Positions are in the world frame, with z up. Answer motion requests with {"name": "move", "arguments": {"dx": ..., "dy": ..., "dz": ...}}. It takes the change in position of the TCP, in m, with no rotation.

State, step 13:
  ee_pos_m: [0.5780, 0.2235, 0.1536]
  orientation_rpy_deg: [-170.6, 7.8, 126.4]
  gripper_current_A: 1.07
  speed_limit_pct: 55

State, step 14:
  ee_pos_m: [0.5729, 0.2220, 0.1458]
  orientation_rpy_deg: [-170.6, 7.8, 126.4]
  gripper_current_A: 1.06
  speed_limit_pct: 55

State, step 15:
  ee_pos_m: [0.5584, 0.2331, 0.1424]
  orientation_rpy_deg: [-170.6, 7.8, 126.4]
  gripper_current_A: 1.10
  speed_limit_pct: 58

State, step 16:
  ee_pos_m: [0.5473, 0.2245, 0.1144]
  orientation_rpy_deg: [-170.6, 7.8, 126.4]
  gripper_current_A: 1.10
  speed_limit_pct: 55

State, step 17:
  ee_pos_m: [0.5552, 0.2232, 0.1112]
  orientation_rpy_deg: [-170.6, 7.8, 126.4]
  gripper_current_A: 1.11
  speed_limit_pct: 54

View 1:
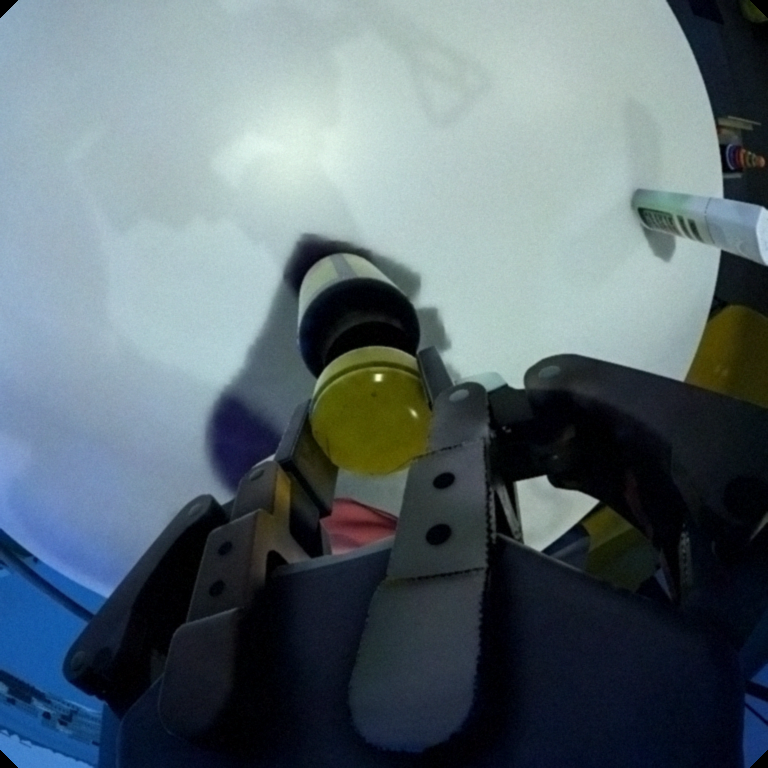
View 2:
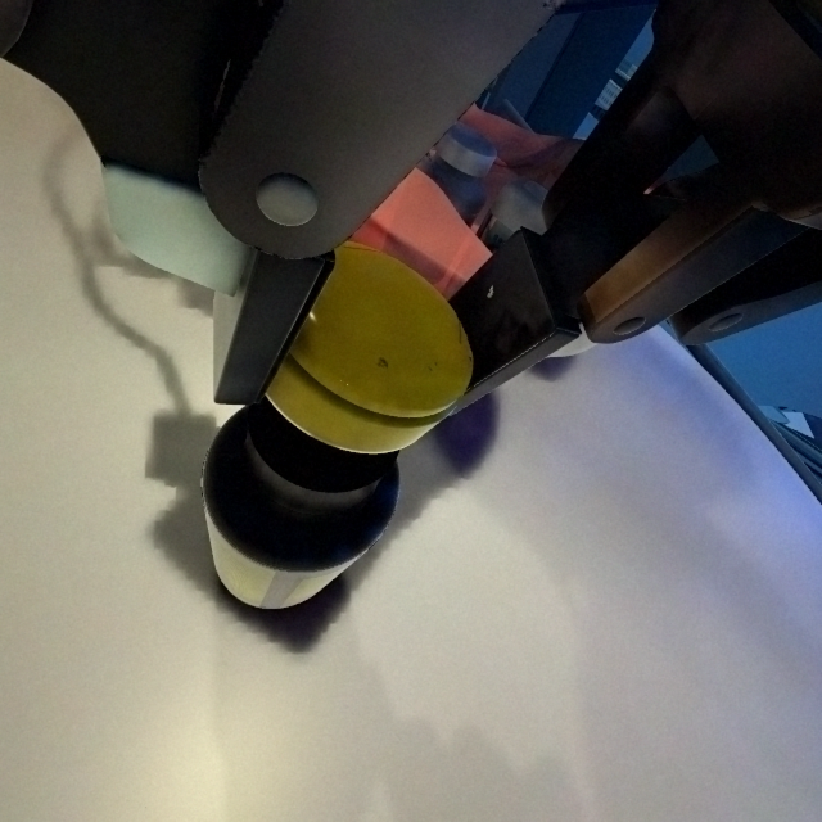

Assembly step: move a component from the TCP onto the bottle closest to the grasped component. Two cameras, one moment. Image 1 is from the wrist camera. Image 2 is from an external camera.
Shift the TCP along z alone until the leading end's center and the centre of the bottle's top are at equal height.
{"name": "move", "arguments": {"dx": 0.0000, "dy": 0.0000, "dz": -0.0082}}

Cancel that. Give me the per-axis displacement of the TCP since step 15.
[-0.0032, -0.0099, -0.0312]

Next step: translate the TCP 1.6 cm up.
{"name": "move", "arguments": {"dx": 0.0000, "dy": 0.0000, "dz": 0.0160}}
